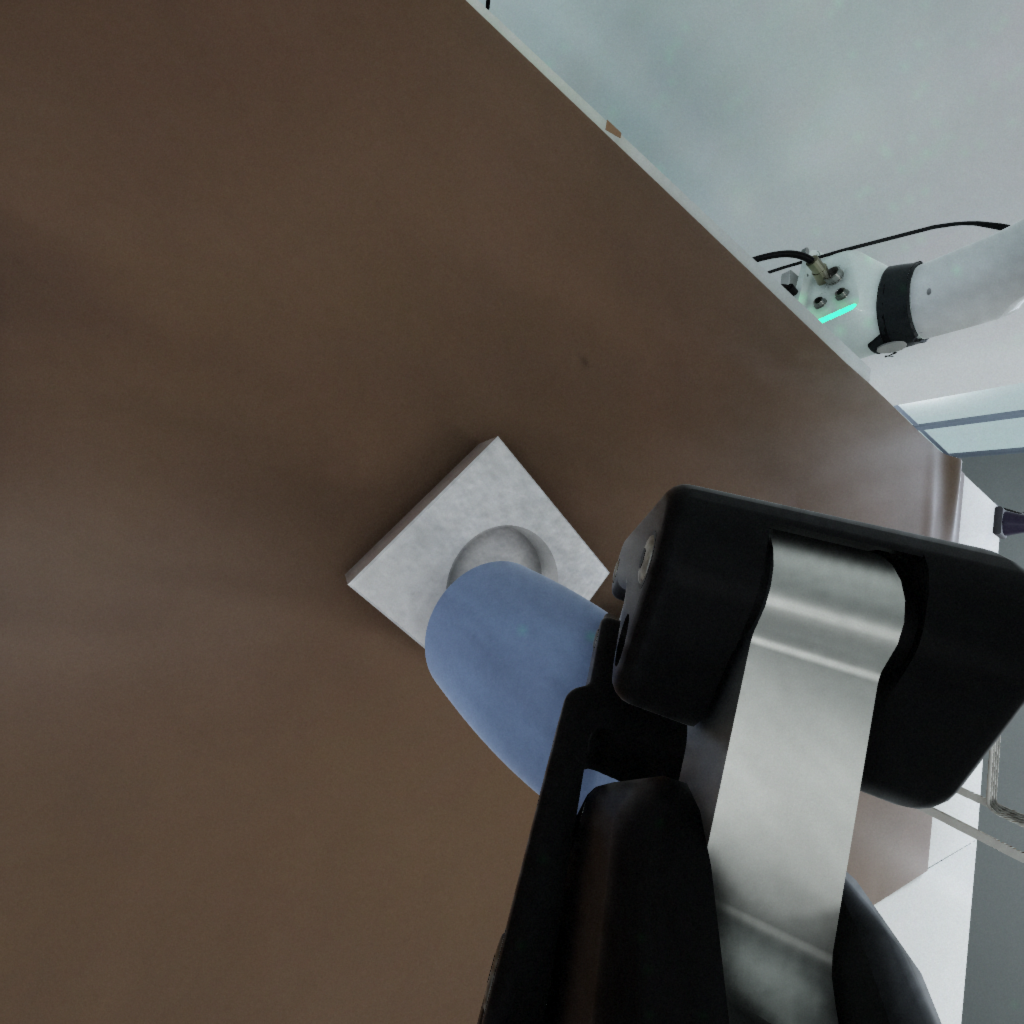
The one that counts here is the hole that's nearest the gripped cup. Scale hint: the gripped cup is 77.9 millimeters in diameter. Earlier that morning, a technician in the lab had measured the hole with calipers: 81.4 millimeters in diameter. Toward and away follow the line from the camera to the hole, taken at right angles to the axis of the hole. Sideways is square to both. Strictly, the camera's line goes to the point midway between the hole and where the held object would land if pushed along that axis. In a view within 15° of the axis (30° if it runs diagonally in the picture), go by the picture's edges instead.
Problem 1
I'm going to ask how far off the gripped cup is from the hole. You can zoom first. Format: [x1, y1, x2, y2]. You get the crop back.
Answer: [260, 460, 590, 790]
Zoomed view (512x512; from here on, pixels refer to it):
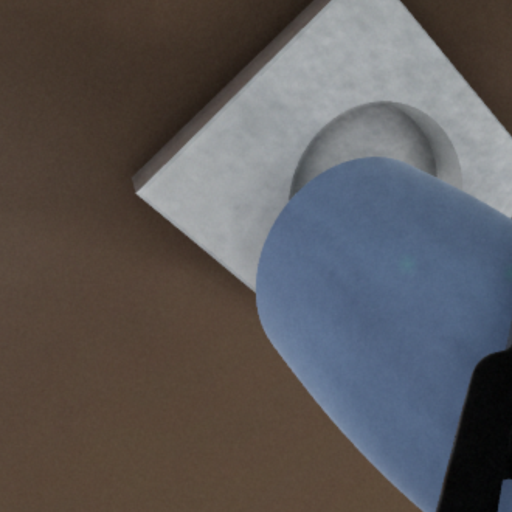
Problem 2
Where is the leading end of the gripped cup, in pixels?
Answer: [362, 264]
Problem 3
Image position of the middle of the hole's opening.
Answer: [382, 197]
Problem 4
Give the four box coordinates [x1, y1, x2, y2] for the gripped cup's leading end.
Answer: [254, 156, 451, 372]
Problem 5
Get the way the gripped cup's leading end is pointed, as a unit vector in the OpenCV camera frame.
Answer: [-0.51, -0.09, 0.86]
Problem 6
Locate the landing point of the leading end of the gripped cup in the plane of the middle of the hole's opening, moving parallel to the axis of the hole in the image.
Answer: [331, 241]
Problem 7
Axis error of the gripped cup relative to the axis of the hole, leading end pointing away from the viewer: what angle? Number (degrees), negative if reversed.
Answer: -5
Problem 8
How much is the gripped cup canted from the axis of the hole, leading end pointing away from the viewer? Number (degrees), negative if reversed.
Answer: -5
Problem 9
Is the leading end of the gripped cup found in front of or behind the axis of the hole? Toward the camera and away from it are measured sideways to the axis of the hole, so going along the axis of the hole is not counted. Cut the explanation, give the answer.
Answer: in front
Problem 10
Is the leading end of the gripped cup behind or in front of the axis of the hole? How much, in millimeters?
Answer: in front, 11 mm
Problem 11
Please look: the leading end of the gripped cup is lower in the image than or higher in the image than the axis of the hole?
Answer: lower
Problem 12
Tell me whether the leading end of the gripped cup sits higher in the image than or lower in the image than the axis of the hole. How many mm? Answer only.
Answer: lower, 25 mm
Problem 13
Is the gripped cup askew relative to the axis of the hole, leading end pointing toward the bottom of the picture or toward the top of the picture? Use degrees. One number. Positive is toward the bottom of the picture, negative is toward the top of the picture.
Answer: -2
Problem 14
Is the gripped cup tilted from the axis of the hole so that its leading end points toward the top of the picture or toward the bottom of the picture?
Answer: up
